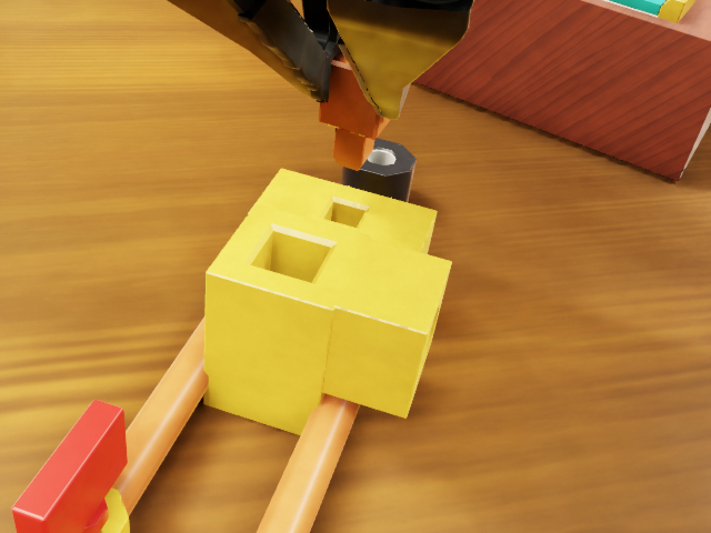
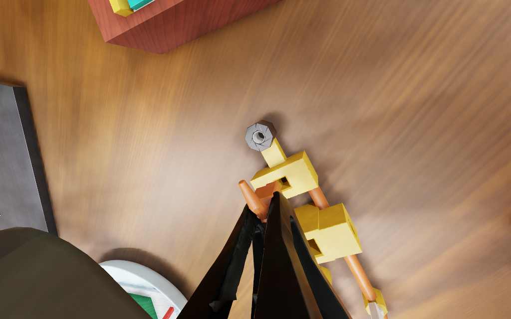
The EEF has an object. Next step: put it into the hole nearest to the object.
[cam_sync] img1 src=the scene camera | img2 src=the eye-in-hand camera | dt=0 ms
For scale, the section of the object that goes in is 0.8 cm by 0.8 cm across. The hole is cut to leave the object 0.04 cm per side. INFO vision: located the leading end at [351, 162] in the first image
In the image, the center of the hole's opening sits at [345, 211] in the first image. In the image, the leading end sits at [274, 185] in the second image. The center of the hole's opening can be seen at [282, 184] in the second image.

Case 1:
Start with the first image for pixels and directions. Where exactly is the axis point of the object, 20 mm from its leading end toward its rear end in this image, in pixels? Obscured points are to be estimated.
[361, 93]

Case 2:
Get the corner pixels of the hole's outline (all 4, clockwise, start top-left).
[332, 197], [368, 207], [357, 227], [321, 216]

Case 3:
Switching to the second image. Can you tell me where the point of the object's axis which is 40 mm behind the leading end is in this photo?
[262, 222]

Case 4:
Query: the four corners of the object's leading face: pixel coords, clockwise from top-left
[268, 182], [277, 179], [281, 188], [272, 190]

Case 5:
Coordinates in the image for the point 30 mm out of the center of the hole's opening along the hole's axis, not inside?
[275, 205]

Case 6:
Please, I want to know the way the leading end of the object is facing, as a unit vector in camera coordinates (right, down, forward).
[0.24, -0.35, 0.90]

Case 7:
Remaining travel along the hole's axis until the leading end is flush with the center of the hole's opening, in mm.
11 mm

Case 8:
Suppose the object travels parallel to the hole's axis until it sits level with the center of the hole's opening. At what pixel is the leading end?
[277, 178]

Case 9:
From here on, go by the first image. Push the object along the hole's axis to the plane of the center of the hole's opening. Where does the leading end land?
[346, 199]

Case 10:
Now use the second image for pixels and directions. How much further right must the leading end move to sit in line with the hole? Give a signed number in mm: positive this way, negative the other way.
5

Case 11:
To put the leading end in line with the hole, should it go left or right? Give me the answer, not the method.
Right

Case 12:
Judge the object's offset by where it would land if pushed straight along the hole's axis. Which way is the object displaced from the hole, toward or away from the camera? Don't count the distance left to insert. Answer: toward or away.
toward

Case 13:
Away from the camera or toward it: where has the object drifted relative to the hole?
Toward it

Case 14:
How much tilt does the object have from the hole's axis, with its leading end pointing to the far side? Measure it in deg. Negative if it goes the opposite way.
-2

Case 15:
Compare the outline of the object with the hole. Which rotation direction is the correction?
Counterclockwise

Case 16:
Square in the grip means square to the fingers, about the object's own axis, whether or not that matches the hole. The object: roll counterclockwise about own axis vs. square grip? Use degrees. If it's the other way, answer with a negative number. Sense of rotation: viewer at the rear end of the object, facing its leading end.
-4

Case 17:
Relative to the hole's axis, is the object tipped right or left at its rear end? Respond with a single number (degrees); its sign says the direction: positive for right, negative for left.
2

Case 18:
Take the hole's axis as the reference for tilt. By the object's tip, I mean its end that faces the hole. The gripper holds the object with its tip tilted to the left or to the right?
The tip is tilted to the left.
